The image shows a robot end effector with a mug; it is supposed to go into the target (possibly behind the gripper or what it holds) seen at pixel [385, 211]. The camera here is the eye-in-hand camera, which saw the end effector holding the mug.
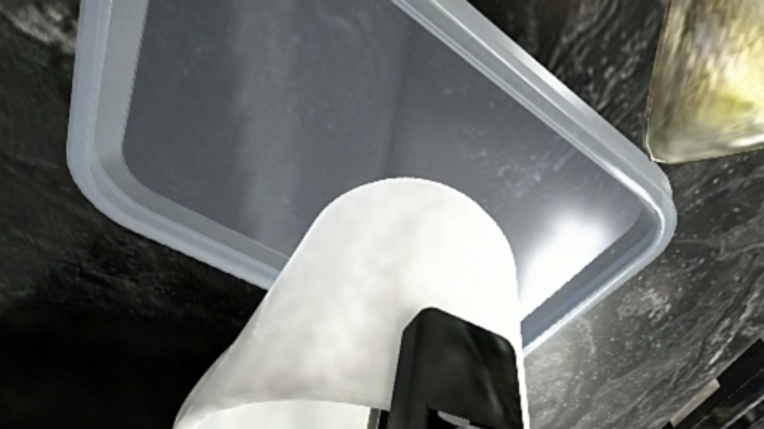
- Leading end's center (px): (414,257)
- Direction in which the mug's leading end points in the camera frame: [0.07, -0.61, 0.79]
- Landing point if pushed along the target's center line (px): (417,237)
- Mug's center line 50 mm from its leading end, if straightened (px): (402,361)
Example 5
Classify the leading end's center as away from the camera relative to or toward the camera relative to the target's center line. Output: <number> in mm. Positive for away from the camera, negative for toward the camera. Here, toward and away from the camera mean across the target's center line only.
9.4
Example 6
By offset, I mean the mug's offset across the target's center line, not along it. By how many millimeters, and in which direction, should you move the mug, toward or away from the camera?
9.4 mm toward the camera
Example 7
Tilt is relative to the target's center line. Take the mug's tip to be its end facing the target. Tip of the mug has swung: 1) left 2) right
2
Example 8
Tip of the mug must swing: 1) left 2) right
1
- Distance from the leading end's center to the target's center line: 17.0 mm
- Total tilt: 4°
